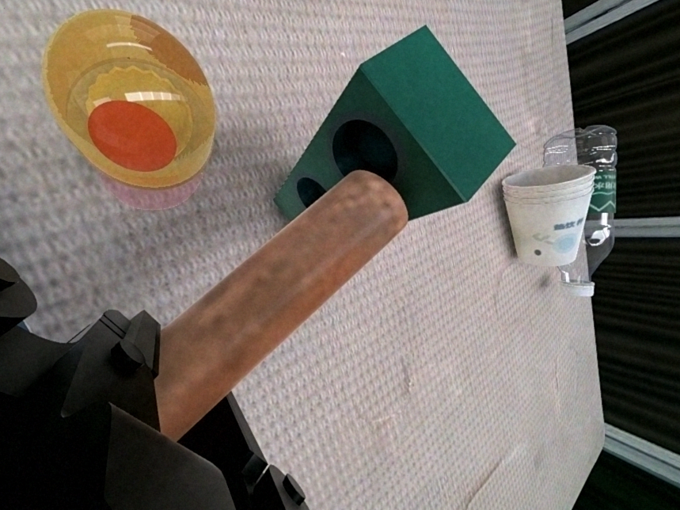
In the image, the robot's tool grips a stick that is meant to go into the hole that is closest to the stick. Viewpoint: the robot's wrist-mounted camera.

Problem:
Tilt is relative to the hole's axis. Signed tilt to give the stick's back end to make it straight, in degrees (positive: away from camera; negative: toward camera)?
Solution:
-9°
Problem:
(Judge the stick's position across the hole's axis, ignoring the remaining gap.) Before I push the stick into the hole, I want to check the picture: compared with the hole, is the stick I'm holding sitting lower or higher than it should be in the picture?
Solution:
lower
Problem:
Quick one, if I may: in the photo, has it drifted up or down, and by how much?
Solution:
Down, 14.5 mm
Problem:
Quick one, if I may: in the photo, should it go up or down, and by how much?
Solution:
Up, 14.5 mm
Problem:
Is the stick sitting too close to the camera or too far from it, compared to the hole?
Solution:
Too close
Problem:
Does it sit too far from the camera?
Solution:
No.
